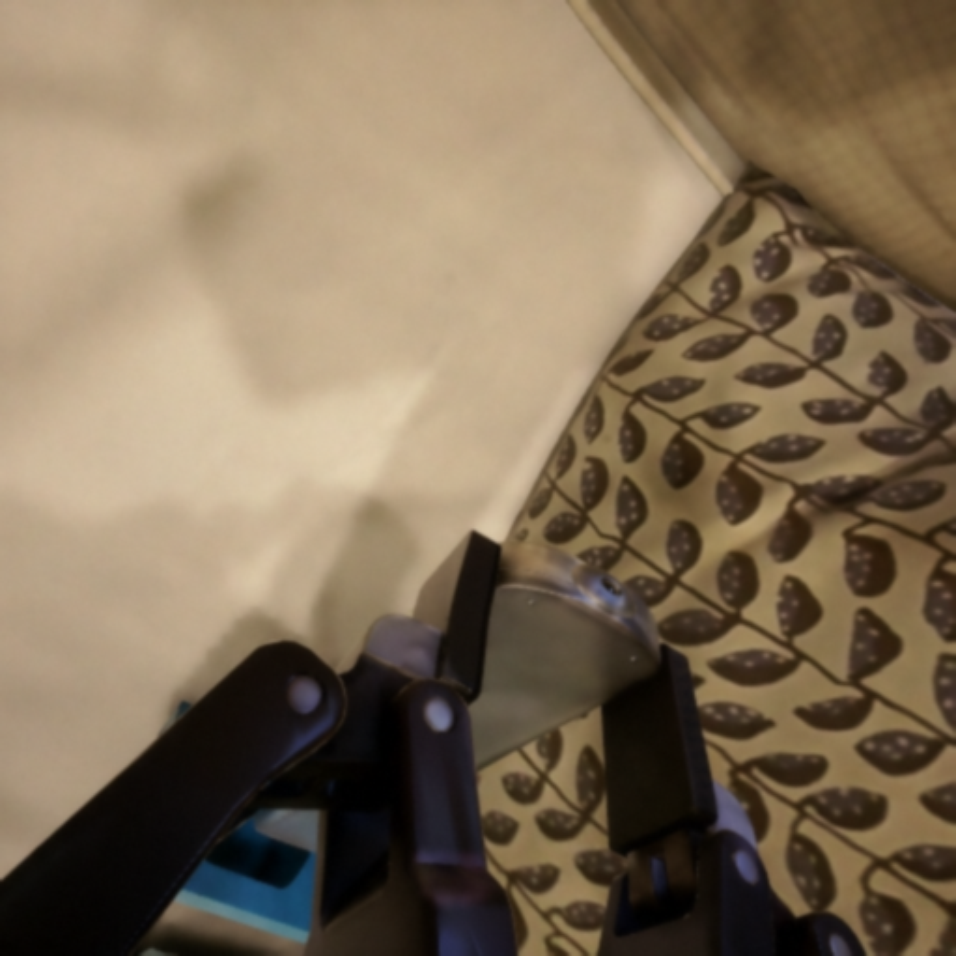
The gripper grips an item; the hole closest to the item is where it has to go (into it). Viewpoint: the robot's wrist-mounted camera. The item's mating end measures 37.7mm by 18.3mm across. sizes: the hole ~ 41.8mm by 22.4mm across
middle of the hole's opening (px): [259, 838]
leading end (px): [287, 827]
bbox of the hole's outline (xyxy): [202, 787, 316, 888]
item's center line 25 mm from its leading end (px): [315, 806]
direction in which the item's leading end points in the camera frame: [-0.56, 0.60, 0.57]
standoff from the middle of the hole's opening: 2.1 mm
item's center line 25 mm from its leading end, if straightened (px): [325, 824]
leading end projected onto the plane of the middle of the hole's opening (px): [284, 827]
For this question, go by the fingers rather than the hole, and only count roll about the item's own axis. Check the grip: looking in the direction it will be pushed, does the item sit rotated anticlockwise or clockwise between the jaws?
It sits rotated anticlockwise between the jaws.
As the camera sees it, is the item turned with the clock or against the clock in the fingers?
against
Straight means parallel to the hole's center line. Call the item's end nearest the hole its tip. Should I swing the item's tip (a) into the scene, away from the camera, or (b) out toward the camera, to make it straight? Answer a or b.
b
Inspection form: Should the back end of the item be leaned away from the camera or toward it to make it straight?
The back end should be leaned 8° away from the camera.
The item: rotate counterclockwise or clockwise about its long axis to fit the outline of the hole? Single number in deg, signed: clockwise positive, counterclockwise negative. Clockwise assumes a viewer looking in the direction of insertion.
-2
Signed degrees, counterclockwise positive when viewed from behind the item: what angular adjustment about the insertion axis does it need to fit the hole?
+2
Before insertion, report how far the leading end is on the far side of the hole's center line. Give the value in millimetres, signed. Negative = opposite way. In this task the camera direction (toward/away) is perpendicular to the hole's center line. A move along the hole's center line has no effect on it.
9.2
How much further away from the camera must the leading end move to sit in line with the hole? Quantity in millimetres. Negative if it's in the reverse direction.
-9.2
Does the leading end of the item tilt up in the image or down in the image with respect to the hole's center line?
down
